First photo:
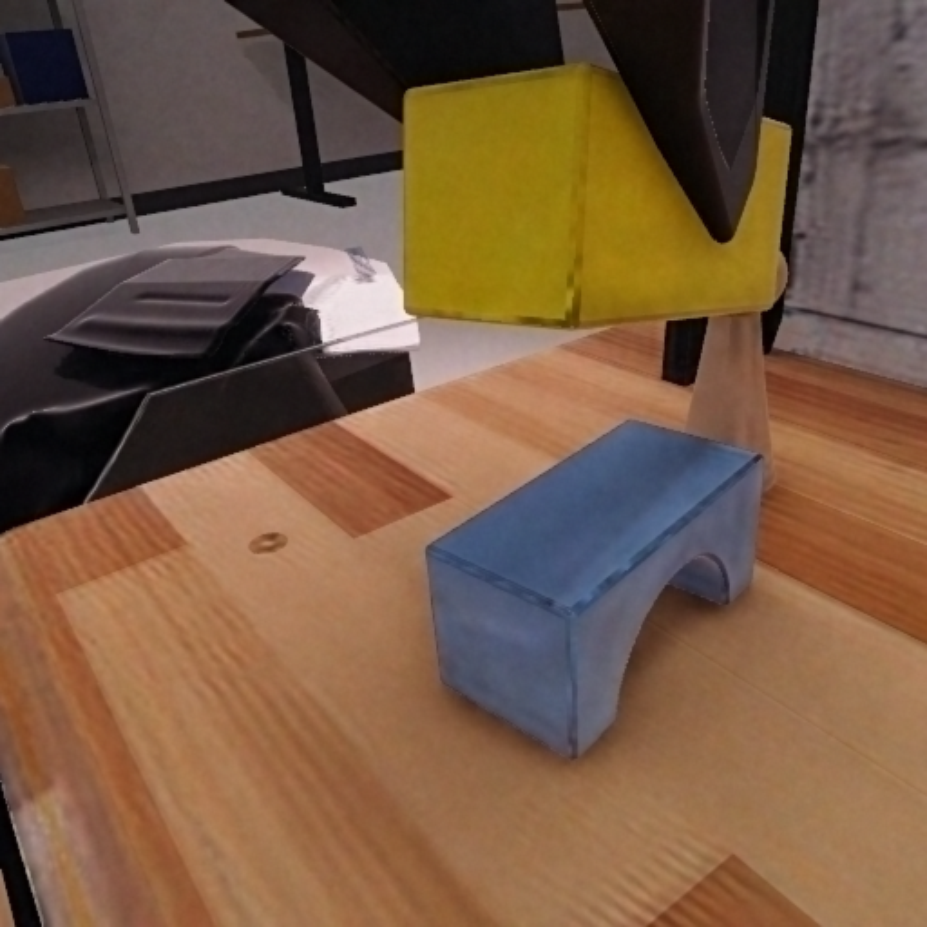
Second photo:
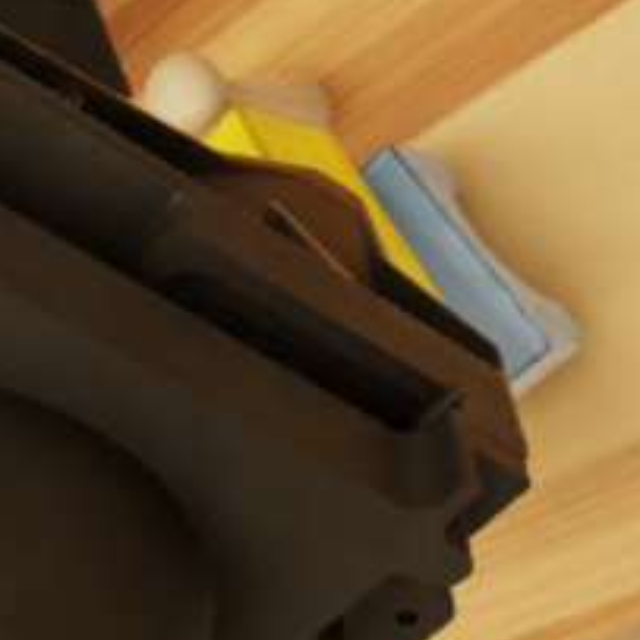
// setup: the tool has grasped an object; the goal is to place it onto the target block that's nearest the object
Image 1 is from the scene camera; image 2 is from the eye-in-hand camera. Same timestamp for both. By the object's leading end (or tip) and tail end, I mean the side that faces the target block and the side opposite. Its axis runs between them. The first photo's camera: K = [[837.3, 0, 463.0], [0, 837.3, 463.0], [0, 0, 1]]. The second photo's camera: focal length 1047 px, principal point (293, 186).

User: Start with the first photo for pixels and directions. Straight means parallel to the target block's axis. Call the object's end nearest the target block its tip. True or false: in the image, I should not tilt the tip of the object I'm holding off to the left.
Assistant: True
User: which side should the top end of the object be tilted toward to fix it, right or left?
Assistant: left
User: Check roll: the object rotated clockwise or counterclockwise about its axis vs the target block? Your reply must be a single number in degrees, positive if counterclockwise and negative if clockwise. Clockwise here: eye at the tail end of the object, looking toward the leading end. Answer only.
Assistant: 1.5
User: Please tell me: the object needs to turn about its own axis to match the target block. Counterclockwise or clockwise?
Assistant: Clockwise
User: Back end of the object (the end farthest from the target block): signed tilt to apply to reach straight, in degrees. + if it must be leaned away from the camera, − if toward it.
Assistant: -13.3°
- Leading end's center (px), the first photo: (605, 312)
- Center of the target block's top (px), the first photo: (605, 496)
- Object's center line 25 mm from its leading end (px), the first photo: (615, 140)
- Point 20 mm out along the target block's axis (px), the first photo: (605, 388)
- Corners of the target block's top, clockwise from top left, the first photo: (419, 546), (628, 415), (769, 452), (572, 616)
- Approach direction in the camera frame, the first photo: [0.08, 0.89, 0.46]
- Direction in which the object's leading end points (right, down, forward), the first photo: [-0.02, 0.97, 0.25]
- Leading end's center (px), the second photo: (355, 284)
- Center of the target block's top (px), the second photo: (419, 281)
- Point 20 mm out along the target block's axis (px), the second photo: (381, 282)
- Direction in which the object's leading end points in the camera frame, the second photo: [0.67, 0.18, 0.72]
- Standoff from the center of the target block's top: 32.7 mm
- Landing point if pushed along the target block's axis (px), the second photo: (421, 282)
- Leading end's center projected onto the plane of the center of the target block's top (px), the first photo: (605, 497)
